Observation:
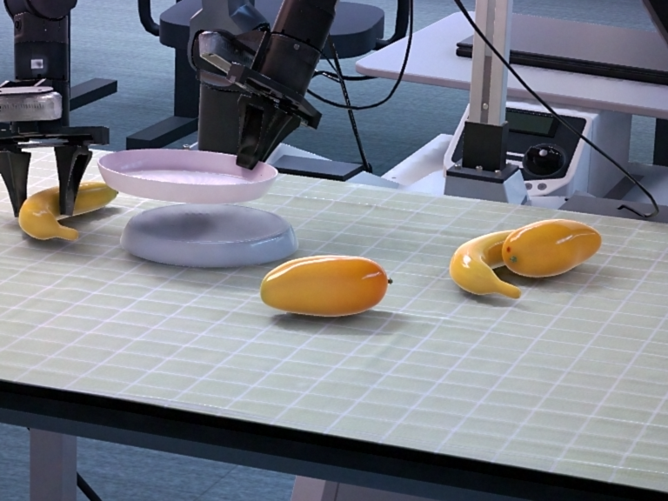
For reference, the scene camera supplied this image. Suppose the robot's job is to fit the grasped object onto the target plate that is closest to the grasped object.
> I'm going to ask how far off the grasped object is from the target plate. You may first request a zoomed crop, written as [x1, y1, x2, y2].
[0, 30, 410, 440]
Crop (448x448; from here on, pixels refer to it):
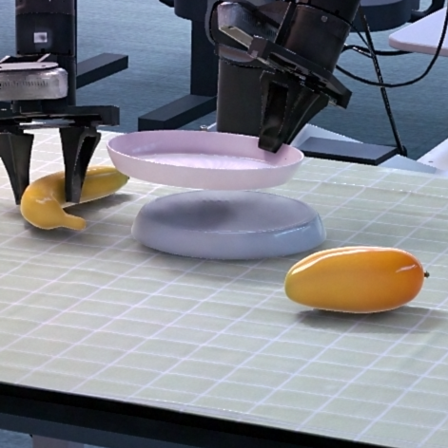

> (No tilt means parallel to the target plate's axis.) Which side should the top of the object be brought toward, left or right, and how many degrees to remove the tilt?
Left, 3°

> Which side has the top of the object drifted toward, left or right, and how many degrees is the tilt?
Right, 3°

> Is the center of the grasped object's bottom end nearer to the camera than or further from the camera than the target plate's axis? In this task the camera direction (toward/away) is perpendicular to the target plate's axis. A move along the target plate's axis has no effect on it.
nearer

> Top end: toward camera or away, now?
away

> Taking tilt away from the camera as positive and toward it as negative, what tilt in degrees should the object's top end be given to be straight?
-3°

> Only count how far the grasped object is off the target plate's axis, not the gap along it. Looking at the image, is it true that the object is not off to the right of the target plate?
Yes

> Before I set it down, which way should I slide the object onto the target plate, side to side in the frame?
Right

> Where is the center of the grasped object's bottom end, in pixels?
(204, 172)

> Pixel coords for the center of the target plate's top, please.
(229, 210)

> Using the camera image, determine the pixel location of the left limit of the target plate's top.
(141, 208)

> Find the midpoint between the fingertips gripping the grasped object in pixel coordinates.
(268, 151)

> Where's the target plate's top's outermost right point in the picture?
(317, 211)

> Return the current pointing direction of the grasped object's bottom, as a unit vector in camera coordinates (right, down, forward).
[-0.08, 0.97, 0.22]

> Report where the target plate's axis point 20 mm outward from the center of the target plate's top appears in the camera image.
(229, 189)

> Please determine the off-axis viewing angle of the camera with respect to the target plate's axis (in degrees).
75°

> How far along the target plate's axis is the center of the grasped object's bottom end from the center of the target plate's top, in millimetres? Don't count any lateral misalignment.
40.3 mm

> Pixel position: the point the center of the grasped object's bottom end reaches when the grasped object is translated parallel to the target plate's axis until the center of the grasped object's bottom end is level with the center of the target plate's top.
(203, 214)

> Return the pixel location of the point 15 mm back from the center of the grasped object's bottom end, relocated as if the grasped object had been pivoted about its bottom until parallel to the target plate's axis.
(204, 156)

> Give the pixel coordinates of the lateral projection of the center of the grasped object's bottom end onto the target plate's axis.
(230, 168)
